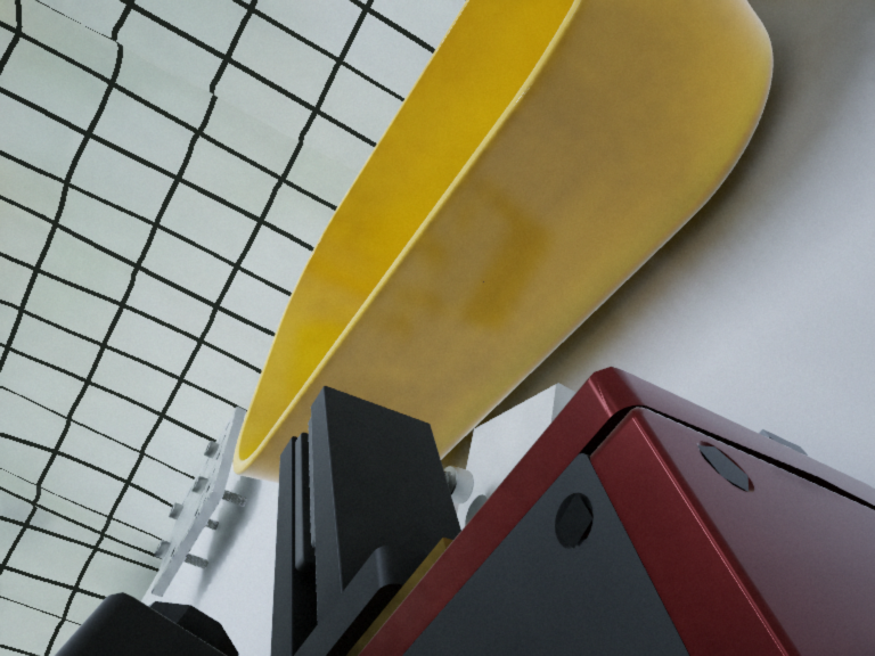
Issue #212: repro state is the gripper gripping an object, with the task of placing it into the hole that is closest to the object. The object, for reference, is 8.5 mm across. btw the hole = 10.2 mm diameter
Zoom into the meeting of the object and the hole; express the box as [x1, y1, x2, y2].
[400, 420, 530, 550]
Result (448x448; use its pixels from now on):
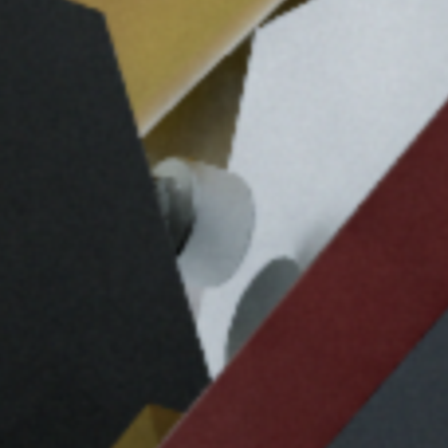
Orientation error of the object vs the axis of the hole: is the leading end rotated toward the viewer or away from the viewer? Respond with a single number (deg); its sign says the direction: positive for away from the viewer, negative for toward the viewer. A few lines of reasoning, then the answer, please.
Leading end at (223, 231)
10 mm back along its center line: (108, 197)
If it were straight, that would be at (107, 180)
The difference has a component of 6.5 px toward the viewer
At about 5.54 px/mm, that's 6.5 / 5.54 = 1.2 mm
Its rear end leans asin(1.2 / 10) = 7° that way, so its leading end points away from the viewer
So: +7
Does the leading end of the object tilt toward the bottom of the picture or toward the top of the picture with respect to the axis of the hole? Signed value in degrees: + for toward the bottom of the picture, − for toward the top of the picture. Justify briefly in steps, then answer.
Leading end at (223, 231)
10 mm back along its center line: (108, 197)
If it were straight, that would be at (107, 180)
The difference has a component of 15.1 px toward the bottom of the picture
At about 14.39 px/mm, that's 15.1 / 14.39 = 1.0 mm
Its rear end leans asin(1.0 / 10) = 6° that way, so its leading end points toward the top of the picture
So: -6
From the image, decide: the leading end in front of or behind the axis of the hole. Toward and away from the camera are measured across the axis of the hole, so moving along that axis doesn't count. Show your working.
Leading end at (223, 231), hole at (263, 323)
Gap along the axis ≈ 6.7 mm
Pushed straight in, it lands at (300, 265)
Its miss has a component of 12.5 px toward the viewer
Scale that way ≈ 6.42 px/mm
Offset = 12.5 / 6.42 = 1.9 mm
So: In front
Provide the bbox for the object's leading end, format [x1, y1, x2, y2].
[190, 174, 258, 290]
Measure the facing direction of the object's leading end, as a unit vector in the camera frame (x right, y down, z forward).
[0.83, 0.35, 0.44]
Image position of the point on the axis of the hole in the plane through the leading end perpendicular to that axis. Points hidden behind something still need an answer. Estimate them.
(187, 290)
